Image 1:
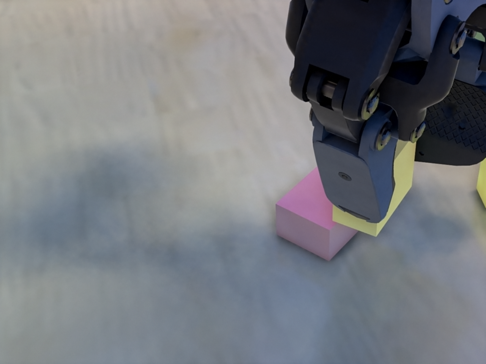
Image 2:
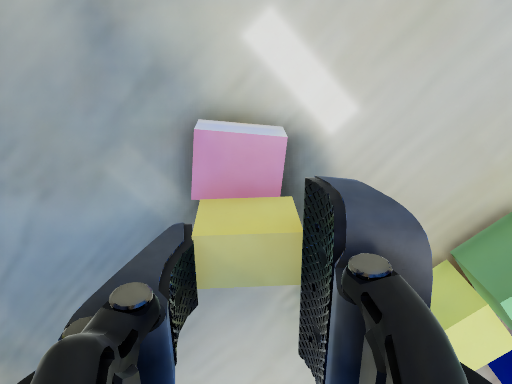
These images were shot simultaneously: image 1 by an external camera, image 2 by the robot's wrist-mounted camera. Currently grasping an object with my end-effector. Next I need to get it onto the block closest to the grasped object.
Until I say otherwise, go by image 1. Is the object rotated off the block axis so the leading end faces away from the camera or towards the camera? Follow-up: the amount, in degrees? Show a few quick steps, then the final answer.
If it were straight, the object would be seen about 48° from end-on
It's seen about 48° from end-on
Its back end leans 48 - 48 = 0°
Final answer: 0 deg
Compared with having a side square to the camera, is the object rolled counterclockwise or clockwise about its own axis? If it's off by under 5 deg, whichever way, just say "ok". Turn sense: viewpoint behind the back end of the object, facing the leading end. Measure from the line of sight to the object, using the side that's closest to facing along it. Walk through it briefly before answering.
Across its leading end, its midline runs from (351, 195) to (394, 210)
Square to the camera, that would run from (349, 201) to (396, 204)
So it's rolled about 23° clockwise
Final answer: clockwise
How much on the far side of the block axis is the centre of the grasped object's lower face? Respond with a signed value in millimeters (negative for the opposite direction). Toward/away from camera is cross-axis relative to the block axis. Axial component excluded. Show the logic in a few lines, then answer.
Image 1: leading end at (372, 203), block at (325, 194)
Image 2: leading end at (247, 221), block at (238, 169)
Let g be the gap along the axis, d the offset away from image 1's camera, and s the offset to the right in image 1
s ≈ 17.1 mm
In image 1 it looks -2.8 mm out along the axis: 0.75 g + 0.66 d - 0.02 s = -2.8
In image 2 it looks 3.2 mm across the axis (right is positive): 0.88 d + 0.47 s = 3.2
Solving: g = 1.6 mm, d = -5.5 mm
Final answer: -5.5
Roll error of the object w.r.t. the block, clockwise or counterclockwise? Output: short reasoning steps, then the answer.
Across its leading end, its midline runs from (351, 195) to (394, 210)
Matched to the block, that would run from (353, 194) to (393, 212)
So it's rolled about 7° counterclockwise
Final answer: counterclockwise
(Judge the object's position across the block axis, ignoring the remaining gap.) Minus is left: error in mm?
17.1 mm
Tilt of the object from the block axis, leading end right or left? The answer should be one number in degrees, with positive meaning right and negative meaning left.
0
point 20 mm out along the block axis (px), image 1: (326, 152)
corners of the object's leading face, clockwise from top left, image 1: (369, 172), (411, 186), (376, 236), (332, 220)
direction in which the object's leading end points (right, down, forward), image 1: [0.05, 0.76, 0.65]
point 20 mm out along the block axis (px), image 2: (237, 191)
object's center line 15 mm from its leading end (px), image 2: (247, 242)
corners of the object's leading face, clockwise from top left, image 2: (200, 199), (292, 196), (291, 241), (203, 244)
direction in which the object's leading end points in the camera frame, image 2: [-0.03, -0.36, 0.93]
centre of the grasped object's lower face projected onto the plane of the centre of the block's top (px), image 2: (246, 218)
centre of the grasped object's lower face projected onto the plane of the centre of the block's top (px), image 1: (372, 206)
